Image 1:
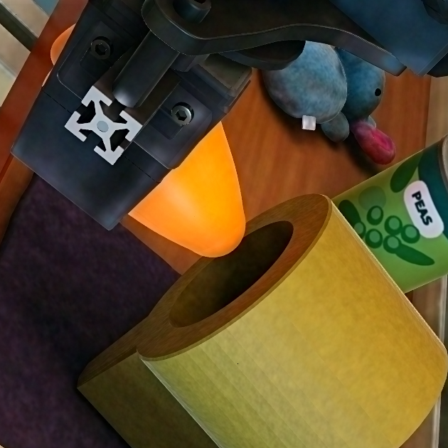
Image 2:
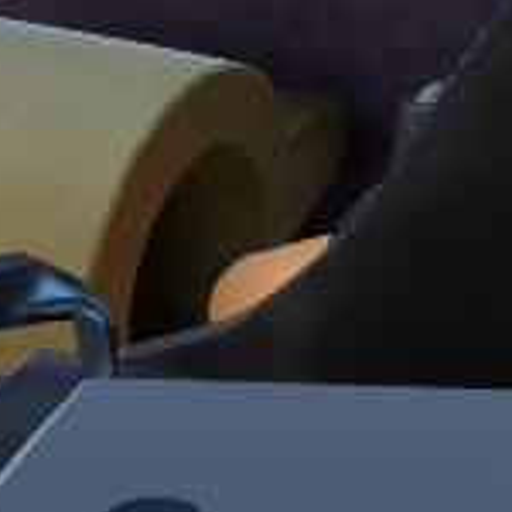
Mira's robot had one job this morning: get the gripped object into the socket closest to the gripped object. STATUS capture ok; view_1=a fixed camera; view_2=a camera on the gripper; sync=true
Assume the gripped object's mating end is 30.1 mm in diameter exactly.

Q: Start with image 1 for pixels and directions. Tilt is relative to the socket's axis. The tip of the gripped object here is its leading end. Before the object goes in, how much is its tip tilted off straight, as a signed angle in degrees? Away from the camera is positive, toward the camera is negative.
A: +6°
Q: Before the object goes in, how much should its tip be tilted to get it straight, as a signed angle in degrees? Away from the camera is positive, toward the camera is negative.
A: -6°
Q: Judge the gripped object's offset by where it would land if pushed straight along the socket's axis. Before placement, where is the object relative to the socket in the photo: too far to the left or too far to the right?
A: It's too far to the right.
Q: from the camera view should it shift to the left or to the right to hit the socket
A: to the left
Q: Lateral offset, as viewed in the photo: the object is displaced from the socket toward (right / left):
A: Right
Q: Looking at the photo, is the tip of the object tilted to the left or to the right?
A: To the left.
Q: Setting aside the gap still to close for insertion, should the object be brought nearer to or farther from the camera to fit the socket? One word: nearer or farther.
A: farther
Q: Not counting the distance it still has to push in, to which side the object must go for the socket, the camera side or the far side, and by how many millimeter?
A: To the far side, 2.5 mm.
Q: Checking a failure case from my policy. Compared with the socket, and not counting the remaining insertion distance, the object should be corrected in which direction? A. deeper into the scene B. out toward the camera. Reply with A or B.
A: A
